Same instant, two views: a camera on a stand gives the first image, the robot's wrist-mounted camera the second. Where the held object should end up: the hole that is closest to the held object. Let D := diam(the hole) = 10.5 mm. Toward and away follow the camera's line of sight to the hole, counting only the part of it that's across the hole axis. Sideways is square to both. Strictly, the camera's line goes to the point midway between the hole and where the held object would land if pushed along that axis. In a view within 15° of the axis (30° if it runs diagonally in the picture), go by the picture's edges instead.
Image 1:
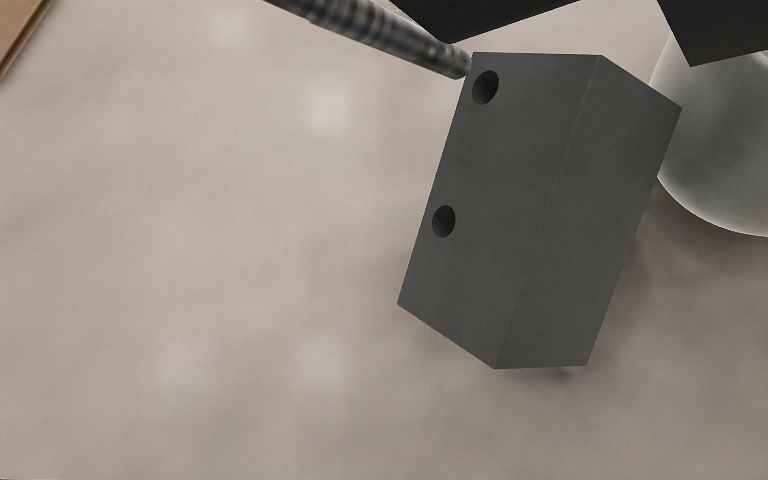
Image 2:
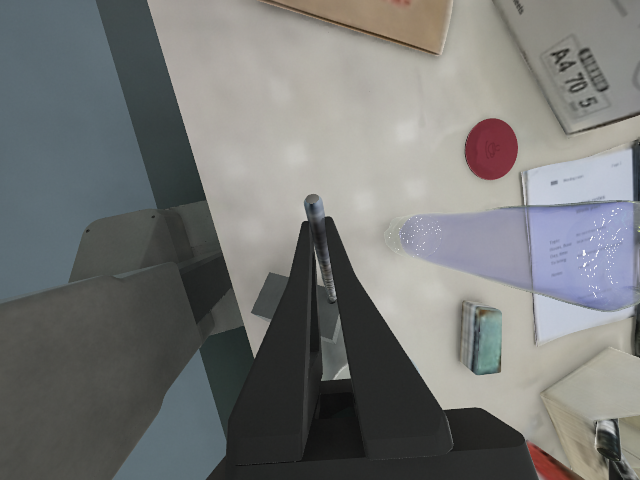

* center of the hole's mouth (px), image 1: (485, 87)
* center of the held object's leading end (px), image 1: (463, 66)
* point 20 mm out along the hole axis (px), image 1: (437, 65)
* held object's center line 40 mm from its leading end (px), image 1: (345, 13)
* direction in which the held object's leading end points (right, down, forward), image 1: [0.80, 0.13, 0.58]
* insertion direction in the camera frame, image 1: [0.78, 0.13, 0.61]
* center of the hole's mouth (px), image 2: (331, 298)
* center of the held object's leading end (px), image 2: (333, 296)
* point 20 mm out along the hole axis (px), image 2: (329, 292)
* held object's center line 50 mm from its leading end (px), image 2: (328, 274)
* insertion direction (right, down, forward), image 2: [0.13, 0.52, 0.84]
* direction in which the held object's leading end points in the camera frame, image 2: [0.12, 0.56, 0.82]
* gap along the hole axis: 11 mm
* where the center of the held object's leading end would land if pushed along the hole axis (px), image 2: (333, 299)
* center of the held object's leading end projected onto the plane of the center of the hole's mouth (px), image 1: (488, 79)
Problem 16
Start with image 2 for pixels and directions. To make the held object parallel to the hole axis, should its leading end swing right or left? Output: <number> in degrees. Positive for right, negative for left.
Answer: 1
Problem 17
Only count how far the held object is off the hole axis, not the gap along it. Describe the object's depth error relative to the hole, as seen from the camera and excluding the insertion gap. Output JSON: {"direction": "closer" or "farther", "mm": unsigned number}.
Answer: {"direction": "closer", "mm": 2}
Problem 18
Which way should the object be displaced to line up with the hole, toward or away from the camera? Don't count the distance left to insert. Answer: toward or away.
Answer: away
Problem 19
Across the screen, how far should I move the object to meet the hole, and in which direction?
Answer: 2 mm to the left
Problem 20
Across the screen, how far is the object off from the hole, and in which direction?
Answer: 2 mm to the right
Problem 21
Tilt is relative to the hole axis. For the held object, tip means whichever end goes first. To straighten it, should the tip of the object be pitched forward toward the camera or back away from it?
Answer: The tip should be pitched back away from the camera.
